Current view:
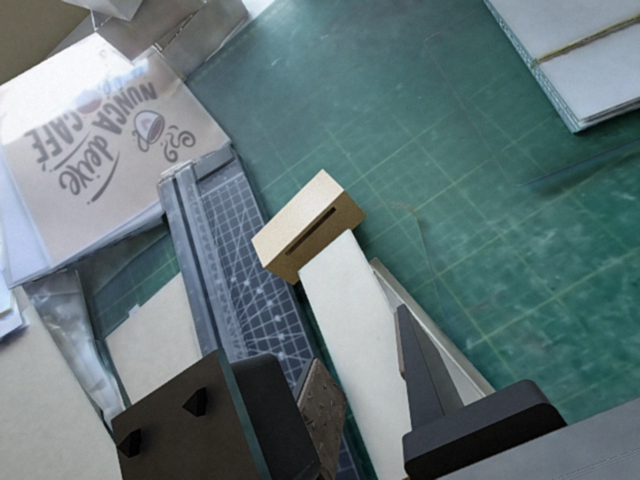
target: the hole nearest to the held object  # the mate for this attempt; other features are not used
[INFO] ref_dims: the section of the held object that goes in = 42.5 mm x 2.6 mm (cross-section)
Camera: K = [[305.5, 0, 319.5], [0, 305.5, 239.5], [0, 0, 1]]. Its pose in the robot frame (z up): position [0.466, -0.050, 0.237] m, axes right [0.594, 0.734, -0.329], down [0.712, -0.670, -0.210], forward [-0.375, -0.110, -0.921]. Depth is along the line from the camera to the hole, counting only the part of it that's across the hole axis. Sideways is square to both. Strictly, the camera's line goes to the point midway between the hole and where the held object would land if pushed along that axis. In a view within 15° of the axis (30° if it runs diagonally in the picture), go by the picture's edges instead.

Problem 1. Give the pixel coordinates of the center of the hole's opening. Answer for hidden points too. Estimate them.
[310, 231]

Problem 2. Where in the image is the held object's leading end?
[322, 250]

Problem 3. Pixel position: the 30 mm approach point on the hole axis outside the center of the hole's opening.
[330, 260]

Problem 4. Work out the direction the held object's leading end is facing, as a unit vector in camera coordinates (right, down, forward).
[-0.35, -0.75, 0.56]

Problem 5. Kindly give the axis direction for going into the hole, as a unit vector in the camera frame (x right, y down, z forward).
[-0.40, -0.56, 0.72]

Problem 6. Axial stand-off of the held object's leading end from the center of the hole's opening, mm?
23.6 mm

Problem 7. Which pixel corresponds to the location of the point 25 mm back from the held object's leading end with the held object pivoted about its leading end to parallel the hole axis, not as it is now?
[342, 278]

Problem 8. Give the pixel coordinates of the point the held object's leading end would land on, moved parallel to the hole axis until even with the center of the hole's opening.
[307, 229]

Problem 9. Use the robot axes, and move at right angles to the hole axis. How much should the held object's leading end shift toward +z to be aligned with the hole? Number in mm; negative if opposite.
-3.1

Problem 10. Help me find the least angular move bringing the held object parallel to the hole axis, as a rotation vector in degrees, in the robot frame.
[-4, -10, 10]

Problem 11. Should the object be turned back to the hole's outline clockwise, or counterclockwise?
clockwise

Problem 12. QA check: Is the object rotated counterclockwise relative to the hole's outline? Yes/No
Yes

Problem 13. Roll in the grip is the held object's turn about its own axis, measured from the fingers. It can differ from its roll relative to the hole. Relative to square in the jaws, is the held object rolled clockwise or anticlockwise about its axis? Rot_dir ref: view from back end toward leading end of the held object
anticlockwise

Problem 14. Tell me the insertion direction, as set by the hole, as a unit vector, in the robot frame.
[-0.91, 0.00, -0.41]

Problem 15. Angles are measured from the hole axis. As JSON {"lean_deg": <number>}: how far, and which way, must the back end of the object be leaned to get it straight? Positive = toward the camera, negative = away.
{"lean_deg": 12}

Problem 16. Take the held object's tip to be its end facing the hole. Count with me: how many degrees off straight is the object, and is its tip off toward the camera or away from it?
12 degrees, toward the camera.

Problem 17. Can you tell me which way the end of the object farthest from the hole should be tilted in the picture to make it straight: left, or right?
Right

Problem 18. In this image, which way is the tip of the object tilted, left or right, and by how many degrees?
Right, 9 degrees

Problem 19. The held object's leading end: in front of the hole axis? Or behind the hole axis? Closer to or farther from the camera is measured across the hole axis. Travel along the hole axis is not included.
in front
